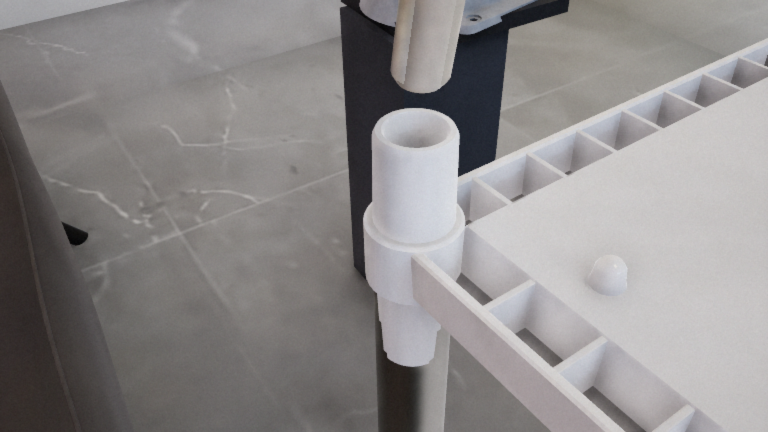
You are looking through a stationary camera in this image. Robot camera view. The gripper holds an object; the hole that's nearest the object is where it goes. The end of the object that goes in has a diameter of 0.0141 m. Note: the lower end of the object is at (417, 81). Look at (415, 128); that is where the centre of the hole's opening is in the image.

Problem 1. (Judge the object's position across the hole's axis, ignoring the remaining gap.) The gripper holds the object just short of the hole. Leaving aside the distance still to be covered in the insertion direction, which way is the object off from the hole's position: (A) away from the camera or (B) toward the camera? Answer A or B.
B
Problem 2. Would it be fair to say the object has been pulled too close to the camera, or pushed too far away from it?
pulled
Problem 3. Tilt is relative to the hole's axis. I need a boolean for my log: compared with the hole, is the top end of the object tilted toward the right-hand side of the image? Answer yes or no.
yes
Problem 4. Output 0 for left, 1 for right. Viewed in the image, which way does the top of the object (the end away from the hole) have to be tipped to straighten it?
0
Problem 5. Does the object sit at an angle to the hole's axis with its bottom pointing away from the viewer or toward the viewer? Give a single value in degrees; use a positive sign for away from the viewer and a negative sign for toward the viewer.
1
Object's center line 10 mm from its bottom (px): (423, 39)
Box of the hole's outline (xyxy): [382, 112, 449, 146]
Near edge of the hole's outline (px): (415, 147)
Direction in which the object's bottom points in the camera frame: [-0.09, 0.76, 0.65]
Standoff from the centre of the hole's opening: 1.24 cm
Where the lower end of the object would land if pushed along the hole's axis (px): (416, 130)
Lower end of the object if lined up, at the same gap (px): (416, 80)
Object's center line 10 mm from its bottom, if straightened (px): (418, 38)
